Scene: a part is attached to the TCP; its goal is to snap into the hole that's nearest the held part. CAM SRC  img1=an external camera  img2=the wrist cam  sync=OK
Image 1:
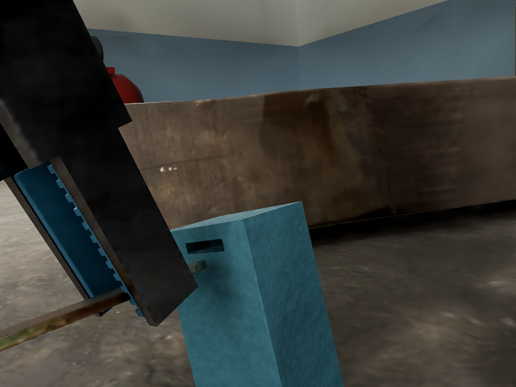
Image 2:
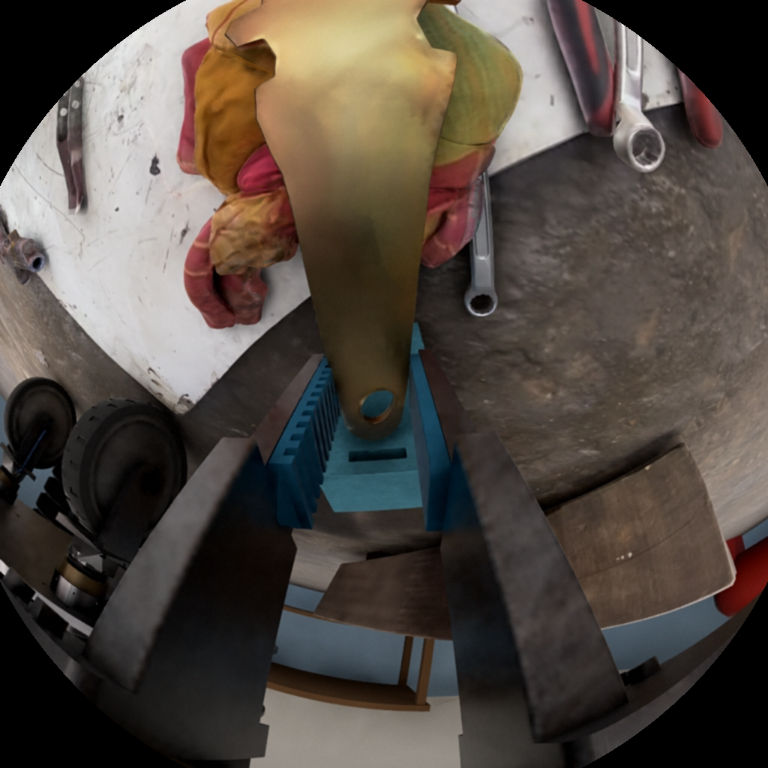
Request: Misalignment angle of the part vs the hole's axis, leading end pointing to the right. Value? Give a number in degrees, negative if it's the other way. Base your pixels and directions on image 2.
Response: -1
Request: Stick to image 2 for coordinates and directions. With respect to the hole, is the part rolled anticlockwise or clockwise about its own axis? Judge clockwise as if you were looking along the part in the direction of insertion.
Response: Anticlockwise
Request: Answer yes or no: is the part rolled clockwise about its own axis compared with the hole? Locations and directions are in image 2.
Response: No
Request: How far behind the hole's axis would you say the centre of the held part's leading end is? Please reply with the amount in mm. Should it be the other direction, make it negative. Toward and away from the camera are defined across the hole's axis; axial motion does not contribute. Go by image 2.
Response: 5.3
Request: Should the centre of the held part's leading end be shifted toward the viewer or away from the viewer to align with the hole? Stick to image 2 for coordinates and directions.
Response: Toward
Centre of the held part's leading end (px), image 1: (202, 263)
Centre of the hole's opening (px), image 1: (204, 247)
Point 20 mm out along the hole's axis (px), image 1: (156, 263)
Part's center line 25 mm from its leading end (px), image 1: (139, 287)
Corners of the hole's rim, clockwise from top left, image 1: (185, 243), (221, 238), (224, 251), (187, 254)
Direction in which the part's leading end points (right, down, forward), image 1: [0.66, -0.16, 0.74]
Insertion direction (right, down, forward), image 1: [0.65, -0.16, 0.75]
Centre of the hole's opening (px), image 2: (377, 454)
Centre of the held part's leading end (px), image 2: (375, 438)
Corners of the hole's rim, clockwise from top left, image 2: (348, 451), (405, 447), (407, 458), (348, 462)
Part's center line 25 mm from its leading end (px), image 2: (369, 387)
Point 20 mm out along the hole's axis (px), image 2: (372, 418)
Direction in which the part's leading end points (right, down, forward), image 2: [0.04, 0.71, 0.70]
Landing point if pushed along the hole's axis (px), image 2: (375, 442)
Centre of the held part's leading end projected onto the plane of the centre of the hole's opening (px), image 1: (208, 261)
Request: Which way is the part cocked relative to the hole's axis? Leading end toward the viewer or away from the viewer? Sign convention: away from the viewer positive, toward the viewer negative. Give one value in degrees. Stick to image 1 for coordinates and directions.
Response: -1
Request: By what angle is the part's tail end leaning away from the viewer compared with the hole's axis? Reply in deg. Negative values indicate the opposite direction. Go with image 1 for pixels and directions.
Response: 1
